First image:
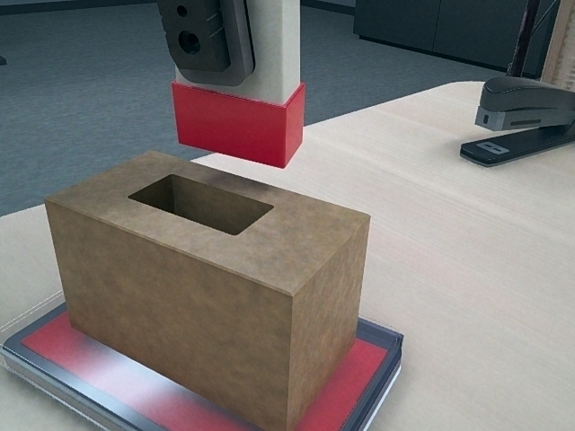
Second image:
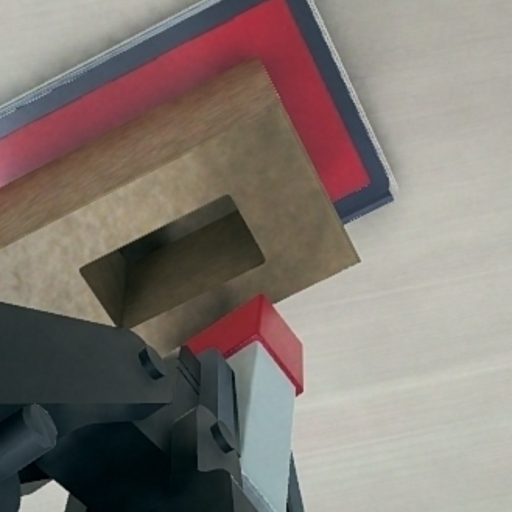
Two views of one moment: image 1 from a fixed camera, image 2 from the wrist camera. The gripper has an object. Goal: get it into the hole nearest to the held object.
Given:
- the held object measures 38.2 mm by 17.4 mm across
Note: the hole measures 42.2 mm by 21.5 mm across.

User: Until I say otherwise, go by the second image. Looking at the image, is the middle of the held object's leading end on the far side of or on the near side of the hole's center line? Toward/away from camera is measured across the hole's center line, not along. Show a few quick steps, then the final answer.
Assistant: The second image: leading end at (220, 359), hole at (173, 265)
The first image: leading end at (240, 142), hole at (200, 201)
Let g be the gap along the axis, d the offset away from the second image's camera, and s the offset to the right in the second image
s ≈ 10.0 mm
In the second image it looks 23.4 mm out along the axis: 0.46 g + 0.89 d - 0.05 s = 23.4
In the first image it looks 19.1 mm out along the axis: 0.88 g + 0.2 d + 0.42 s = 19.1
Solving: g = 12.3 mm, d = 20.5 mm
So: Far side
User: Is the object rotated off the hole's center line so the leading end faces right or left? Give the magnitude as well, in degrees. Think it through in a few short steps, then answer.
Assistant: Leading end at (220, 359)
10 mm back along its center line: (216, 379)
If it were straight, that would be at (223, 384)
The difference has a component of 6.4 px left
At about 4.27 px/mm, that's 6.4 / 4.27 = 1.5 mm
Its back end leans asin(1.5 / 10) = 9° that way, so its leading end points right
So: 9° right
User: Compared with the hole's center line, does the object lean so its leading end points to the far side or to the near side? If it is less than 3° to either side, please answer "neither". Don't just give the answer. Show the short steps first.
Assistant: Leading end at (220, 359)
10 mm back along its center line: (216, 379)
If it were straight, that would be at (223, 384)
The difference has a component of 4.2 px to the near side
At about 3.58 px/mm, that's 4.2 / 3.58 = 1.2 mm
Its back end leans asin(1.2 / 10) = 7° that way, so its leading end points to the far side
So: Far side
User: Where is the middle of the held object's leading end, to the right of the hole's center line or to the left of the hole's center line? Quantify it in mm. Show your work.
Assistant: Leading end at (220, 359), hole at (173, 265)
Gap along the axis ≈ 12.1 mm
Pushed straight in, it lands at (217, 333)
Its miss has a component of 39.3 px right
Scale that way ≈ 3.93 px/mm
Offset = 39.3 / 3.93 = 10.0 mm
So: 10.0 mm right
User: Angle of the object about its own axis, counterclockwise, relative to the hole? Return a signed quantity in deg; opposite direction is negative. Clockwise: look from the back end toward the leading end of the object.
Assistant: +10
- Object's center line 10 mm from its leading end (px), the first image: (239, 116)
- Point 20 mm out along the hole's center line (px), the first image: (197, 141)
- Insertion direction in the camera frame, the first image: [-0.03, 0.87, 0.49]
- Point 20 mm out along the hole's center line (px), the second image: (174, 306)
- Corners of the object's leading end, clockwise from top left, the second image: (138, 372), (262, 291), (304, 346), (180, 424)
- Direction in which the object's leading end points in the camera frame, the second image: [0.07, -0.25, 0.97]
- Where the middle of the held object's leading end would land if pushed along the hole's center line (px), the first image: (241, 175)
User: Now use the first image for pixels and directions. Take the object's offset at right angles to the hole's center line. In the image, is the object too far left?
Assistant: No
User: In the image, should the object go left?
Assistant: Yes
